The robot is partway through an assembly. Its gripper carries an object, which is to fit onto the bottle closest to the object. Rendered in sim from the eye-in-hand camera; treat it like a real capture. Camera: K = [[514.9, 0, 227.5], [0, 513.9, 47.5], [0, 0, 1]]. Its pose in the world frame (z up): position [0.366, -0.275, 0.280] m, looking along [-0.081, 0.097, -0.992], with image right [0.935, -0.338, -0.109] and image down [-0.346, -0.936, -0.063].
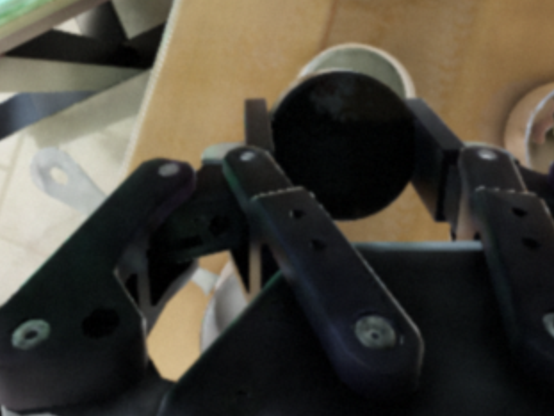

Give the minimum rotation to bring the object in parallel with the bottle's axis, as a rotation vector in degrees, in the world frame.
[-6, -5, 0]
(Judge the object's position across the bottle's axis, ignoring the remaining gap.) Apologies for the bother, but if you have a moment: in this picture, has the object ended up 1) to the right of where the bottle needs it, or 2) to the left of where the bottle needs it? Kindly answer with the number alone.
2
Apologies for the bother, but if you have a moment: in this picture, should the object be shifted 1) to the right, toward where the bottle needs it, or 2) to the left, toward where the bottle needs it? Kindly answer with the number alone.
1
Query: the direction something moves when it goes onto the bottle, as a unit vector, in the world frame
[0.00, 0.00, -1.00]
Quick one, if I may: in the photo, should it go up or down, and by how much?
Up, 11.4 mm
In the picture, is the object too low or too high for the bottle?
It's too low in the picture.
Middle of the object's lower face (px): [334, 139]
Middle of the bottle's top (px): [353, 99]
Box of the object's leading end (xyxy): [263, 68, 405, 209]
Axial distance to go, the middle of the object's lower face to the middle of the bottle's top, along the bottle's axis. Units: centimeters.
Hard to tell when looking along the axis: roughly 2.60 to 4.70 cm. A look from the side would settle it.
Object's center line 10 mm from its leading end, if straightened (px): [337, 142]
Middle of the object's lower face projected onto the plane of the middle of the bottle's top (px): [325, 128]
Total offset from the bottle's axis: 1.58 cm
